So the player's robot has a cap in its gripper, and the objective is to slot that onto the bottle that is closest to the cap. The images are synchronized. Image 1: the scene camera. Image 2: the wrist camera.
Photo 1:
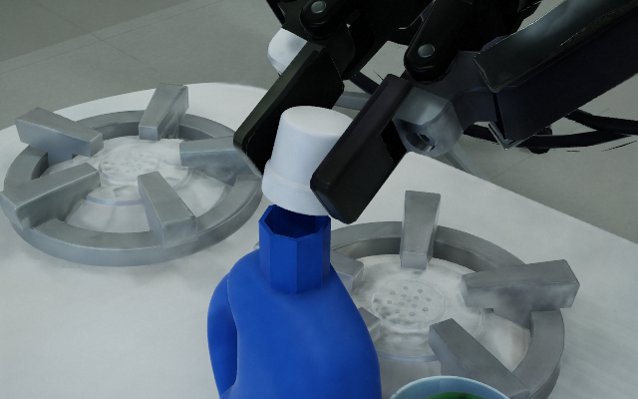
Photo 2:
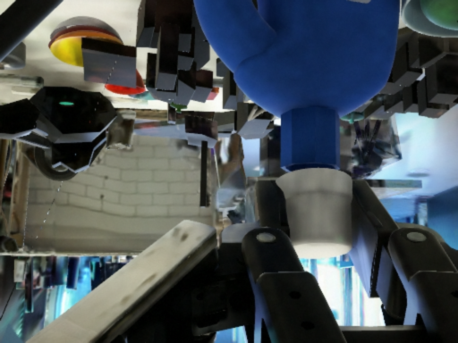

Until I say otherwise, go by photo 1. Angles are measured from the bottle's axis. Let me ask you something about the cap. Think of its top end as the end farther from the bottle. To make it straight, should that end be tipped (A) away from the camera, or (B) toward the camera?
B
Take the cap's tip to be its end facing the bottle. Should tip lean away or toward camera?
away
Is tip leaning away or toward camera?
toward
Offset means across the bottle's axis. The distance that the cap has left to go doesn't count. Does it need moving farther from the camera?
No.
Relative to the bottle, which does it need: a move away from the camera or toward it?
toward
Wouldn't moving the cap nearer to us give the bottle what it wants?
Yes
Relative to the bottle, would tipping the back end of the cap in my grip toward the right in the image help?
No
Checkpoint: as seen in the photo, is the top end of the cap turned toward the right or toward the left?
right
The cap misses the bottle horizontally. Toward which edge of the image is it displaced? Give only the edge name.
right
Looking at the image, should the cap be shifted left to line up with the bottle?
Yes
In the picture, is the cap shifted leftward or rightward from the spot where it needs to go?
It's shifted rightward.
